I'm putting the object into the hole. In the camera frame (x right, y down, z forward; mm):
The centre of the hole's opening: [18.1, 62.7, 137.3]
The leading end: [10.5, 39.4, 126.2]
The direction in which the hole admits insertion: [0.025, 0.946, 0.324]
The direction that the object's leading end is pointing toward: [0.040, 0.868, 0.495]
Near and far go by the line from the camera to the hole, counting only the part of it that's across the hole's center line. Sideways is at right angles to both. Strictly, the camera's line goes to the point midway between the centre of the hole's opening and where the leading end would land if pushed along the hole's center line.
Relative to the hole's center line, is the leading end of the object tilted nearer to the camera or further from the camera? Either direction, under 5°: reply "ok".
further

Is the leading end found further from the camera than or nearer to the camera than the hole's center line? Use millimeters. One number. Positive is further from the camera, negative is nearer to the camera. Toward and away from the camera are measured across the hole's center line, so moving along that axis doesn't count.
-4

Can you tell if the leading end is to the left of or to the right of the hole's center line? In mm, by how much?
left, 7 mm
